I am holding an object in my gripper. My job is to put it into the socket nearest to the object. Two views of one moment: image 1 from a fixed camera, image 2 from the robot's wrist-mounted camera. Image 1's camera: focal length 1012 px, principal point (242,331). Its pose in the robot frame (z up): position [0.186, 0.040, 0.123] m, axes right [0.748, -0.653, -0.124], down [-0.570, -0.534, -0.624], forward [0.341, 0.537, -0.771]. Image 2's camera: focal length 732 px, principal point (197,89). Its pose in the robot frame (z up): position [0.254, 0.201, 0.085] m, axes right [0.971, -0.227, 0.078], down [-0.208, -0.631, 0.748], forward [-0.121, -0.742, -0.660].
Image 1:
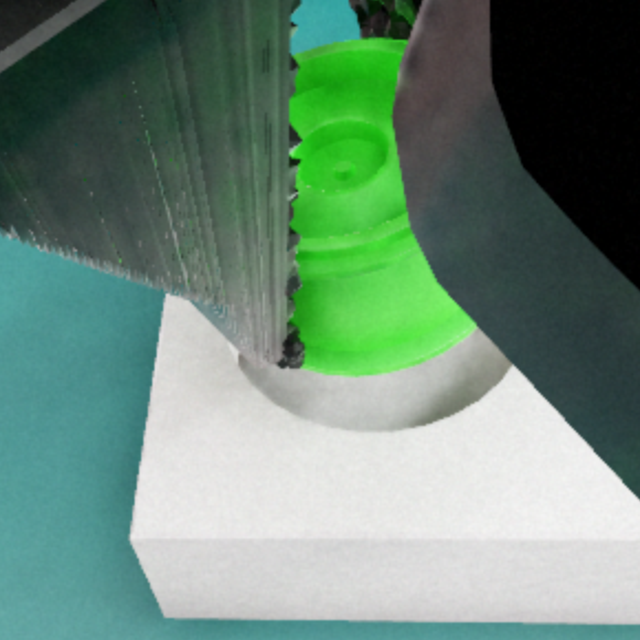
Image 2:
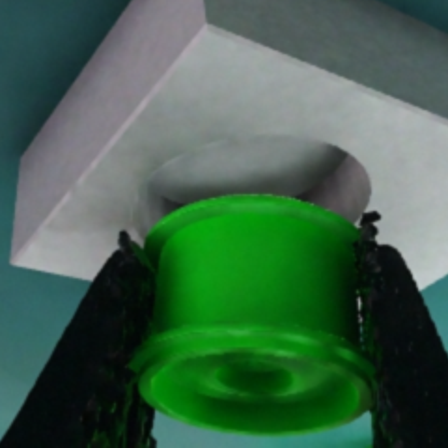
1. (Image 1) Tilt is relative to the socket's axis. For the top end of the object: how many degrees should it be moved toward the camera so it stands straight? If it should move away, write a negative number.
-3°
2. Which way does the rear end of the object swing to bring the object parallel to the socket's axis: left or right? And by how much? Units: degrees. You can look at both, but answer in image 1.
8° right
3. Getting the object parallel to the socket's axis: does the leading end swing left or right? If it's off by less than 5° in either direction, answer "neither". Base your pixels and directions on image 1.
left
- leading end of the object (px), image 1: (369,264)
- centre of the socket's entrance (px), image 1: (373,306)
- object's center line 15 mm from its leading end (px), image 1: (347,180)
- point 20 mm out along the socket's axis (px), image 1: (369,192)
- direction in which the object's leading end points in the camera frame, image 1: [0.27, 0.57, 0.78]
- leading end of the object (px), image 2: (256,251)
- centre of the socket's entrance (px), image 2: (251,208)
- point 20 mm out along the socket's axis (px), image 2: (269,329)
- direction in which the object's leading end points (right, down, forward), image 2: [0.07, -0.73, 0.68]
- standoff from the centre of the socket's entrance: 7.8 mm
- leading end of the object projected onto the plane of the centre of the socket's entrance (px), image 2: (250,208)
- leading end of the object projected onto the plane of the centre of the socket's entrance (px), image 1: (371,305)
